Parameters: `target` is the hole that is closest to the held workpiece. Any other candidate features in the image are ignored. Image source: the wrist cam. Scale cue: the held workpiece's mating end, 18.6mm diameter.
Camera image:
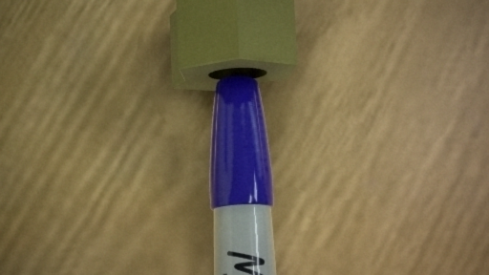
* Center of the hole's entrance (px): (237, 74)
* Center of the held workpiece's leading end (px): (237, 84)
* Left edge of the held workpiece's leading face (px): (215, 85)
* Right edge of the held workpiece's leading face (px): (258, 83)
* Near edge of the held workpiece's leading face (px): (236, 75)
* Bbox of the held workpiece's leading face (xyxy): [215, 75, 258, 92]
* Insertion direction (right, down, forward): [-0.05, -1.00, 0.07]
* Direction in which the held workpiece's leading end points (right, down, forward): [-0.04, -0.96, 0.28]
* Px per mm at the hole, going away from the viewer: 0.6
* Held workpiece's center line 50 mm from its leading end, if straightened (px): (243, 225)
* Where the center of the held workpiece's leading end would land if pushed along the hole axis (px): (236, 76)
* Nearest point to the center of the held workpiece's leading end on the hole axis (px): (238, 82)

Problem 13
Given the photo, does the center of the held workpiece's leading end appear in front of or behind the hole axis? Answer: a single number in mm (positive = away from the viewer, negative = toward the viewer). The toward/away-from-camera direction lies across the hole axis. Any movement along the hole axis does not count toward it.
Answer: 4.2

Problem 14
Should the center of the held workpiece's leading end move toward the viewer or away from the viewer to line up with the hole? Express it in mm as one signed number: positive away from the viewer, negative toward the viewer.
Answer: -4.2

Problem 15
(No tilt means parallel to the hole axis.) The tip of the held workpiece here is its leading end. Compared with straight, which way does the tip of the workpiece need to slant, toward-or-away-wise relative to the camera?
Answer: Toward the camera
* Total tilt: 12.1°
